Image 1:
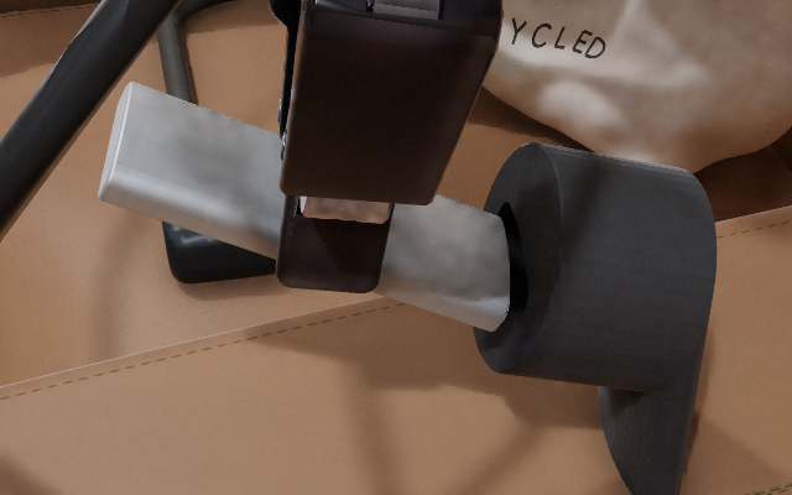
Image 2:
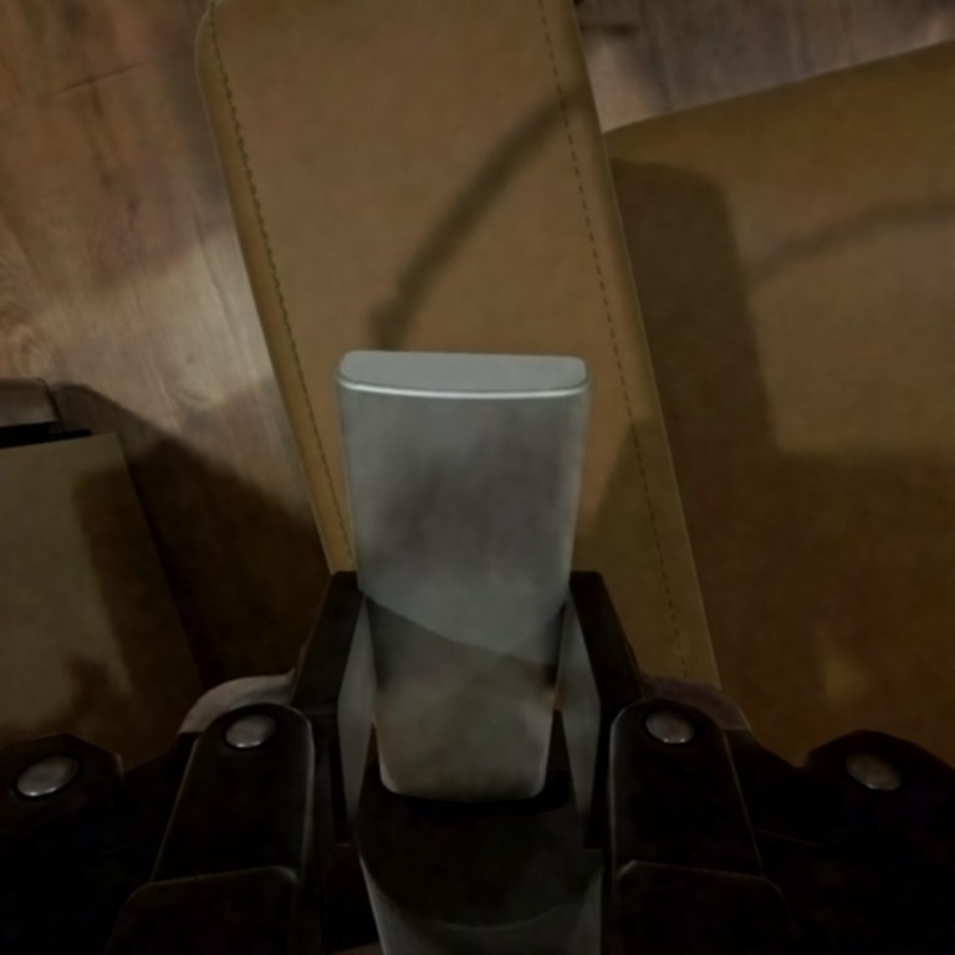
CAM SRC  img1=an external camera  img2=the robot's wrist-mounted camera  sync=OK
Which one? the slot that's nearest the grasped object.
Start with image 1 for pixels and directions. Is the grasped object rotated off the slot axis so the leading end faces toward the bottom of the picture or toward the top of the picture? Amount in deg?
down, 10°
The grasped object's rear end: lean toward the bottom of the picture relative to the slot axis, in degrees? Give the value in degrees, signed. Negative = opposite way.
-10
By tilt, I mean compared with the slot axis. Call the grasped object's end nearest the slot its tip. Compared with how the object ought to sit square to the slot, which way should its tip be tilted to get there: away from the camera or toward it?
Toward it
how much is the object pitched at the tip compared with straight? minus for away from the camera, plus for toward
-2°
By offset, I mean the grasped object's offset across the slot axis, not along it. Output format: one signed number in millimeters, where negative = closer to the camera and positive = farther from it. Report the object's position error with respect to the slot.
-3
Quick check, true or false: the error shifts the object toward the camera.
True
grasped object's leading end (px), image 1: (500, 270)
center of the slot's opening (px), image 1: (512, 257)
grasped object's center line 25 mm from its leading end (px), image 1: (400, 234)
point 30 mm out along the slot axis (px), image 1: (387, 238)
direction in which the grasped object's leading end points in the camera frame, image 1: [0.90, 0.31, 0.31]
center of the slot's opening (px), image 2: (487, 793)
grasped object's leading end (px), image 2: (462, 780)
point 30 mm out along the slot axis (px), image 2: (474, 679)
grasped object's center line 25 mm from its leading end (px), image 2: (462, 701)
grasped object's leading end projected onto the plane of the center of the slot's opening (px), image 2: (464, 792)
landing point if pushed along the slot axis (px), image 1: (515, 272)
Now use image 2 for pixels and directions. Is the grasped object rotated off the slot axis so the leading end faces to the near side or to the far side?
far side
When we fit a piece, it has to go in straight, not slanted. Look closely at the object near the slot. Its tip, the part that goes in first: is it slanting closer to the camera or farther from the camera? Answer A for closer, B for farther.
B
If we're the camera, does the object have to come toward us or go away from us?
toward us
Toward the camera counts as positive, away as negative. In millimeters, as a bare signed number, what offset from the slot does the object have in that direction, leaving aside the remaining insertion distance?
-1
